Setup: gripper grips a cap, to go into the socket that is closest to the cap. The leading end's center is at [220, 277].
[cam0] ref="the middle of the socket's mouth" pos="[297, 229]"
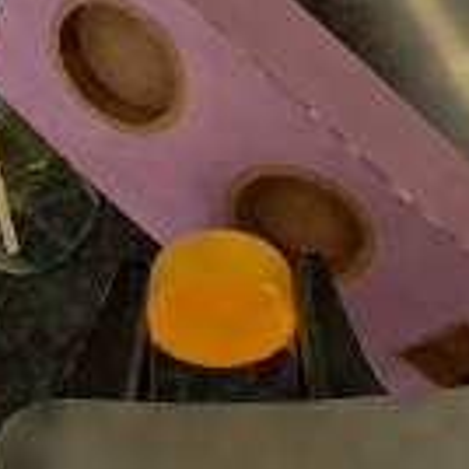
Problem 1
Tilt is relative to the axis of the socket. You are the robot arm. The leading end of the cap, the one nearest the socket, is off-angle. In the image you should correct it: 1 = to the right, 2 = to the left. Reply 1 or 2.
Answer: 1
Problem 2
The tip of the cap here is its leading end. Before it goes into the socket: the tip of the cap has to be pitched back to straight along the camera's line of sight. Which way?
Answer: Toward the lens
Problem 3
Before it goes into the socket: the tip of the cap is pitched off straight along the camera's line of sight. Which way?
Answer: Away from the lens
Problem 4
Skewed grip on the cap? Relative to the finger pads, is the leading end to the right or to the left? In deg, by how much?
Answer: Right, 0.2°
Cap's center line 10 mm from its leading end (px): [219, 313]
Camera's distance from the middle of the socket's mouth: 15.8 cm
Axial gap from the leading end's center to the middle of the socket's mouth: 20 mm
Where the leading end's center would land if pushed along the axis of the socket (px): [259, 216]
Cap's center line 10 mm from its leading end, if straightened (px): [198, 311]
